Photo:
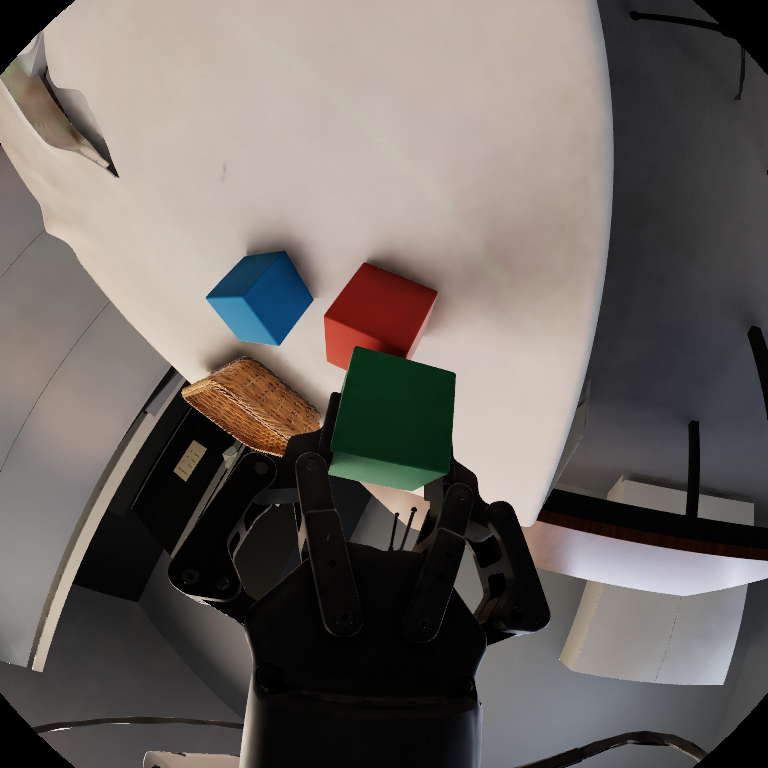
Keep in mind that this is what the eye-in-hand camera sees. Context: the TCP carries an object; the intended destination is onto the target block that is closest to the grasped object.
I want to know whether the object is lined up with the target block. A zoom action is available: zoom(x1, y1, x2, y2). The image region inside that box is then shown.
zoom(250, 220, 540, 510)
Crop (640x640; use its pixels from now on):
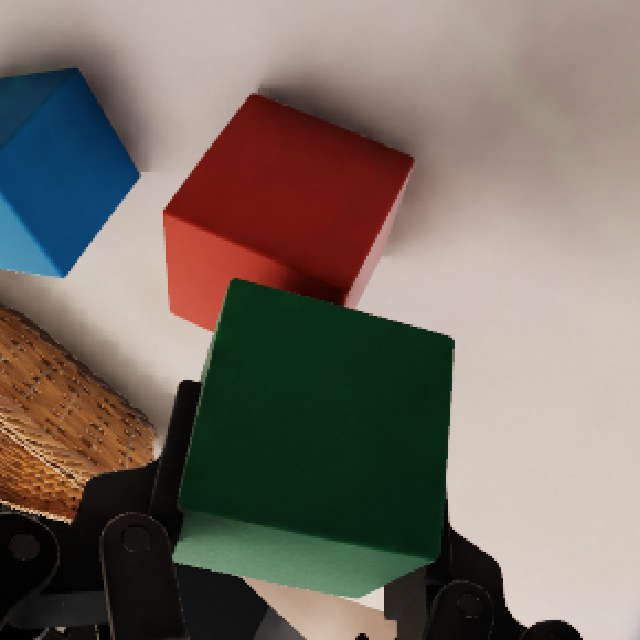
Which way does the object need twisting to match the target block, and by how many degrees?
Counterclockwise, 7°
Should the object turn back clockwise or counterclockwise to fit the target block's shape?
counterclockwise
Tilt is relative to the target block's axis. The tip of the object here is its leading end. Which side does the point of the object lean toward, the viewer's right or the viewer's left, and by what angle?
The viewer's left, 15°
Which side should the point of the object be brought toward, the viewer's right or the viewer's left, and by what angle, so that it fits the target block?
The viewer's right, 15°
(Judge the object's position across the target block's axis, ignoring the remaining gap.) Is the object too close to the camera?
Yes.
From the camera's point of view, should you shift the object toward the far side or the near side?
The far side
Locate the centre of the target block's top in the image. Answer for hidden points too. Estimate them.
(245, 304)
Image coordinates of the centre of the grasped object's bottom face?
(317, 356)
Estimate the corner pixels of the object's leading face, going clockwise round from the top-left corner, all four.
(231, 273), (457, 335), (381, 420), (200, 375)
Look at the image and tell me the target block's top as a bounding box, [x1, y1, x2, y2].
[159, 210, 348, 384]
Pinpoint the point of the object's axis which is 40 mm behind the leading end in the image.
(291, 518)
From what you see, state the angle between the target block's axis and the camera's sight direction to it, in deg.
61 degrees
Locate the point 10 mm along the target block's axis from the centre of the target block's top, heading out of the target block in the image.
(228, 334)
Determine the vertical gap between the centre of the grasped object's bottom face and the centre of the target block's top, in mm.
11.9 mm
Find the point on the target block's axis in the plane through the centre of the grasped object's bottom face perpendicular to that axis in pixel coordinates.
(225, 339)
